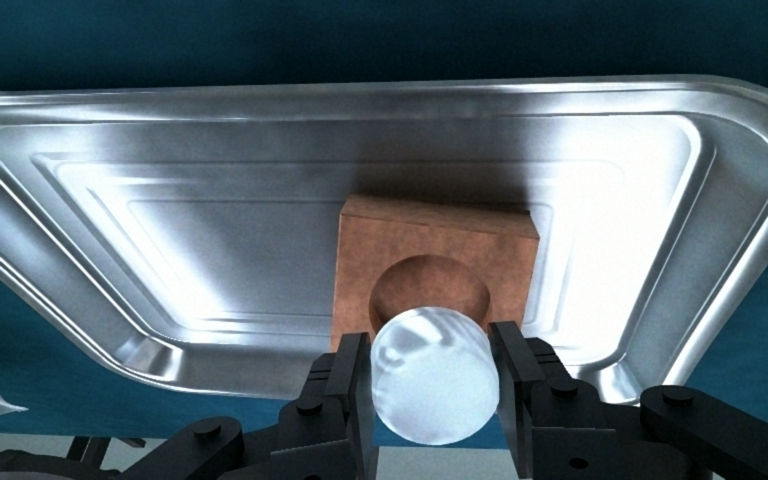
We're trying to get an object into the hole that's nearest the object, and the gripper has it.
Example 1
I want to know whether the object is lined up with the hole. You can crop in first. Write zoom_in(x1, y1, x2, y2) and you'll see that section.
zoom_in(300, 180, 560, 440)
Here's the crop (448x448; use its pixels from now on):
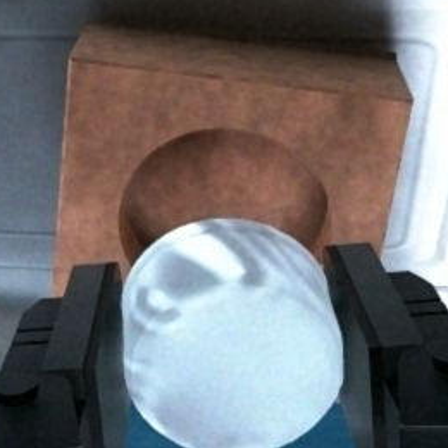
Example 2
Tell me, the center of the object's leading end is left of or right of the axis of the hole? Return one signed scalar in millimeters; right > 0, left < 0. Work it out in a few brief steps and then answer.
Leading end at (225, 306), hole at (224, 226)
Gap along the axis ≈ 19.9 mm
Pushed straight in, it lands at (227, 244)
Its miss has a component of 4.0 px right
Scale that way ≈ 5.82 px/mm
Offset = 4.0 / 5.82 = 0.7 mm
=> 0.7
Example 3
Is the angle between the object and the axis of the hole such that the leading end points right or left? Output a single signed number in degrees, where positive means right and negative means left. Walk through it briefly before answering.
Leading end at (225, 306)
10 mm back along its center line: (228, 345)
If it were straight, that would be at (224, 344)
The difference has a component of 4.8 px right
At about 6.9 px/mm, that's 4.8 / 6.9 = 0.7 mm
Its rear end leans asin(0.7 / 10) = 4° that way, so its leading end points left
=> -4
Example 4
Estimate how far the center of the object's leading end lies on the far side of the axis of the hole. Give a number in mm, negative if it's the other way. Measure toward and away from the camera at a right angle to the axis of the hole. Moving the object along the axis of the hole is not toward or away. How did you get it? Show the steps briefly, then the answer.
Leading end at (225, 306), hole at (224, 226)
Gap along the axis ≈ 19.9 mm
Pushed straight in, it lands at (227, 244)
Its miss has a component of 17.6 px farther from the camera
Scale that way ≈ 5.14 px/mm
Offset = 17.6 / 5.14 = 3.4 mm
=> 3.4
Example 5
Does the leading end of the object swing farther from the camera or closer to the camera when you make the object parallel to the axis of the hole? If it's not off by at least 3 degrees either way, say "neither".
neither
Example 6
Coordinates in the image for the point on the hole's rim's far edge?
(220, 318)
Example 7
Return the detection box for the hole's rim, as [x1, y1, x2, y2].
[118, 128, 332, 317]
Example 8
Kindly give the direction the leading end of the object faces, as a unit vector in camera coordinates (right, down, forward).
[0.02, -0.38, 0.92]
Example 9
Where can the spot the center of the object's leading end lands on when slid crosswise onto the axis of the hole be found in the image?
(221, 287)
